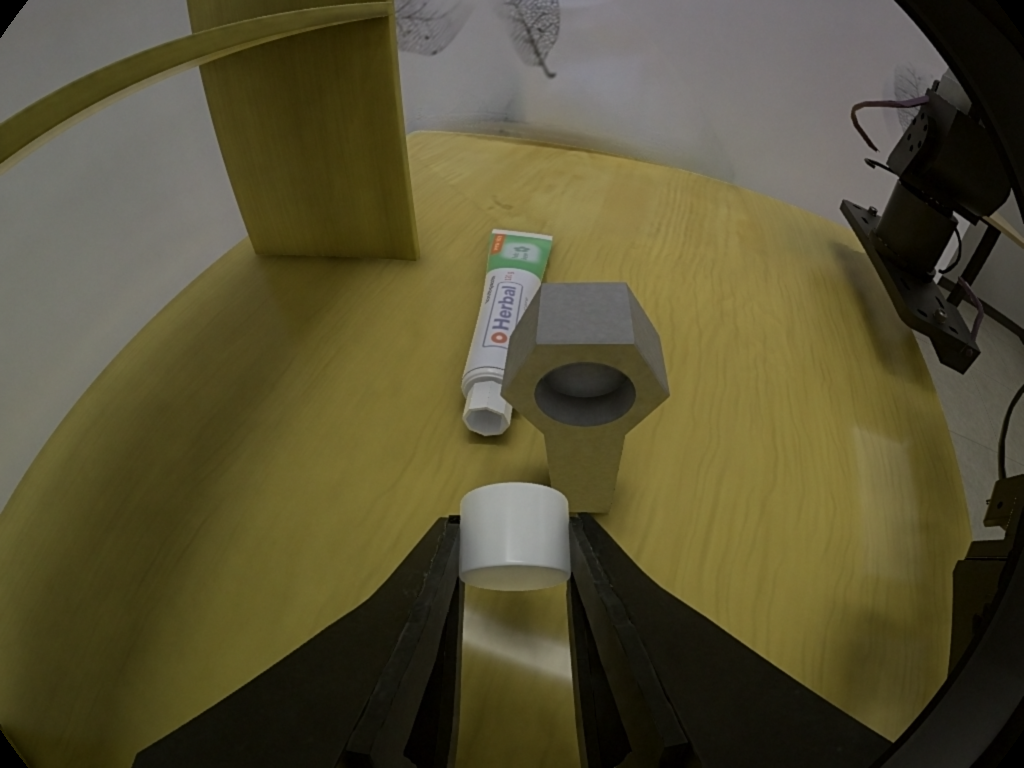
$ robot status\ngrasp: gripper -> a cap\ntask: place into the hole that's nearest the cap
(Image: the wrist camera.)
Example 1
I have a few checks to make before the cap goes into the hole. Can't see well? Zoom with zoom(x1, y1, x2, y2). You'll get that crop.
zoom(330, 350, 720, 740)
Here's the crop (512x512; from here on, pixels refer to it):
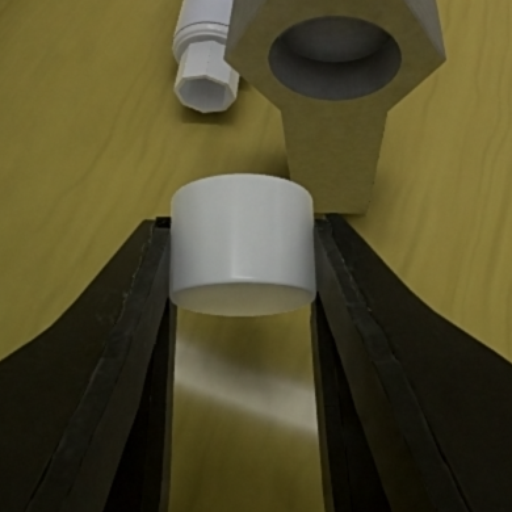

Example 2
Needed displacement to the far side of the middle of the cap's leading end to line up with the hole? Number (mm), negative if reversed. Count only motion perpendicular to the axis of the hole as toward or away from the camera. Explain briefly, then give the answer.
Leading end at (241, 204), hole at (334, 62)
Gap along the axis ≈ 29.2 mm
Pushed straight in, it lands at (256, 75)
Its miss has a component of 18.2 px to the far side
Scale that way ≈ 3.03 px/mm
Offset = 18.2 / 3.03 = 6.0 mm
Final answer: -6.0

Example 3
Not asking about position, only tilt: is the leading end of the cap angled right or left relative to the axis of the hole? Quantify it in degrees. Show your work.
Leading end at (241, 204)
10 mm back along its center line: (242, 256)
If it were straight, that would be at (235, 255)
The difference has a component of 6.5 px right
At about 5.82 px/mm, that's 6.5 / 5.82 = 1.1 mm
Its rear end leans asin(1.1 / 10) = 6° that way, so its leading end points left
Final answer: left, 6°
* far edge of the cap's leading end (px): (244, 229)
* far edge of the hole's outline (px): (329, 100)
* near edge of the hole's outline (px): (341, 15)
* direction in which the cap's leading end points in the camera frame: [0.00, -0.76, 0.65]
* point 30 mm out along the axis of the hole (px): (332, 199)
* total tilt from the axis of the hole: 6°
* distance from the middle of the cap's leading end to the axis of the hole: 16.8 mm
